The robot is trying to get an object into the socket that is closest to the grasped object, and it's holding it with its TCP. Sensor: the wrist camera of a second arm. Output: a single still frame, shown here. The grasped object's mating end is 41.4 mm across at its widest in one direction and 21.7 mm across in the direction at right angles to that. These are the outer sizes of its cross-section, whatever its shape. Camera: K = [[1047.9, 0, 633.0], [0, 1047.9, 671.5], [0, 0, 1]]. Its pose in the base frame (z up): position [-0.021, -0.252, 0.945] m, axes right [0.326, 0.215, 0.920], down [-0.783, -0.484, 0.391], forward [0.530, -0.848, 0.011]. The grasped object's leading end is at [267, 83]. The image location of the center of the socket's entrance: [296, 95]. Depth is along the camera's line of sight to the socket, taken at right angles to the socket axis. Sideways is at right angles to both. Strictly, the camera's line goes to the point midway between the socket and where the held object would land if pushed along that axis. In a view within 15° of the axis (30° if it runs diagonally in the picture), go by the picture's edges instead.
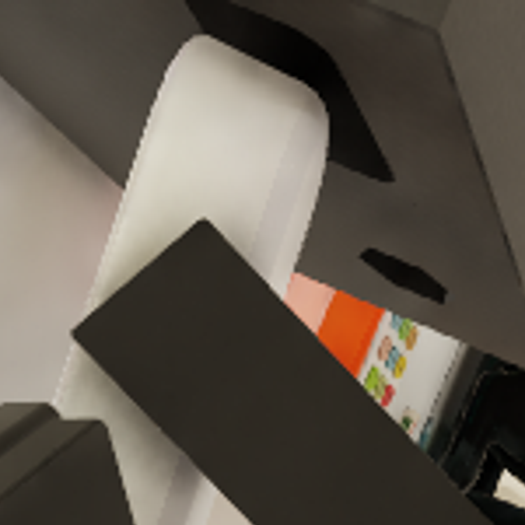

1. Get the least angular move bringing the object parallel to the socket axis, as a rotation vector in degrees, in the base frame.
[2, -3, -2]
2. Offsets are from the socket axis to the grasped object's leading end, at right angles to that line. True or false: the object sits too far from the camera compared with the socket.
False
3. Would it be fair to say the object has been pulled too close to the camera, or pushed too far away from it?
pulled
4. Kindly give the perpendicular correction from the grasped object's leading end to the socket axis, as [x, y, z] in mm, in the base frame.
[4.3, -6.9, 0.8]
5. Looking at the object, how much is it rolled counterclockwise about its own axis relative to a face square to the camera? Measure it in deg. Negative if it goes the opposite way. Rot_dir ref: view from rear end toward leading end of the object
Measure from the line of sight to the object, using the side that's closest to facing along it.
9
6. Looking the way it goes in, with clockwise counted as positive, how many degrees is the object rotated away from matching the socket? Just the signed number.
+20
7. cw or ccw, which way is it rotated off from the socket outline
cw
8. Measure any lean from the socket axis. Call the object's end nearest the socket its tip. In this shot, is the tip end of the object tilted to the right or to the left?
It's tilted to the left.
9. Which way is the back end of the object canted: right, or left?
It's canted right.
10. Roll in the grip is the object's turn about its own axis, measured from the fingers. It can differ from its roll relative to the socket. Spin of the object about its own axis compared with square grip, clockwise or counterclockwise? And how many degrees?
Clockwise, 8 degrees
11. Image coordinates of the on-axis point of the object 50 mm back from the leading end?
[164, 386]
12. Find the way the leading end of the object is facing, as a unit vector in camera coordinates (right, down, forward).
[0.33, -0.94, -0.03]
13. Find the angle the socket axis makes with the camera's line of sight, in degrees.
71 degrees
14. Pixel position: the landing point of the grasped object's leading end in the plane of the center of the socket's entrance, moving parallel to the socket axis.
[275, 65]
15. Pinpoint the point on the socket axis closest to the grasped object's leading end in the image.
[288, 112]
